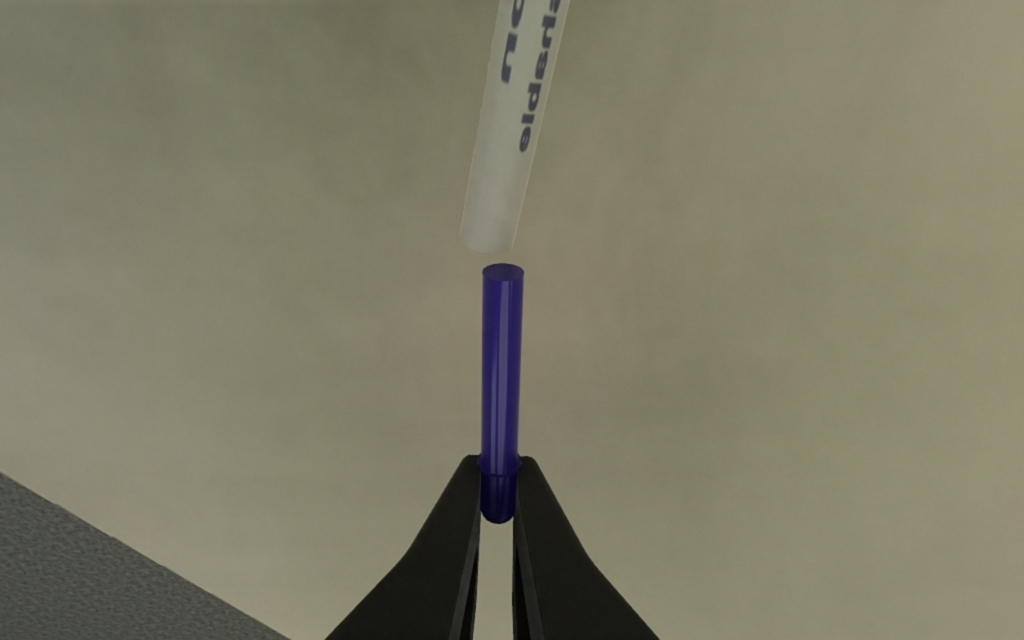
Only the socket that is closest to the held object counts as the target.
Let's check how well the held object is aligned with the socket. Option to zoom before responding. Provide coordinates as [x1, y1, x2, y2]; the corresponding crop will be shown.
[320, 220, 640, 540]
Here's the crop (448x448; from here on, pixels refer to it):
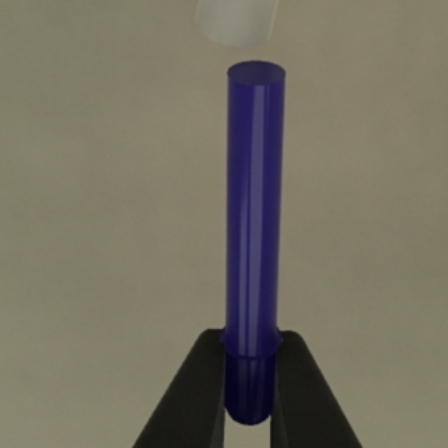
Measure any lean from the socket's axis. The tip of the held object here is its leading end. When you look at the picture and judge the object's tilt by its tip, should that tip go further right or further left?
The tip should go further right.
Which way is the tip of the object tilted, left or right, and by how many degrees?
Left, 10 degrees
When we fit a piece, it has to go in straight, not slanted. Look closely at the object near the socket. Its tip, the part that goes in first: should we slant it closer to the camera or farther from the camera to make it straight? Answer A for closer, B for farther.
A
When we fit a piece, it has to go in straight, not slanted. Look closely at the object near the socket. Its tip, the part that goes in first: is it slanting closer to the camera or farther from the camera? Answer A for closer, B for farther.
B
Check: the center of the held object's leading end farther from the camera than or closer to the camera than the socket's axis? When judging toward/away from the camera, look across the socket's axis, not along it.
Closer
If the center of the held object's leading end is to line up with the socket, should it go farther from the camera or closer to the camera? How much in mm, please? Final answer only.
6.2 mm farther
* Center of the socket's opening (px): (233, 27)
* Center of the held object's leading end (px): (256, 72)
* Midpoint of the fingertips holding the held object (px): (249, 363)
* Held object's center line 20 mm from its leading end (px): (253, 230)
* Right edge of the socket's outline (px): (264, 34)
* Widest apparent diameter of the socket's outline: 64 px
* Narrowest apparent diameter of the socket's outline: 29 px
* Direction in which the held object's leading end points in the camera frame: [0.03, -0.86, -0.50]
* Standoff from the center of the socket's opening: 1.2 mm
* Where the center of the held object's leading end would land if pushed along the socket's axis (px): (258, 62)
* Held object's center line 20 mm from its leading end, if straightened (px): (223, 218)
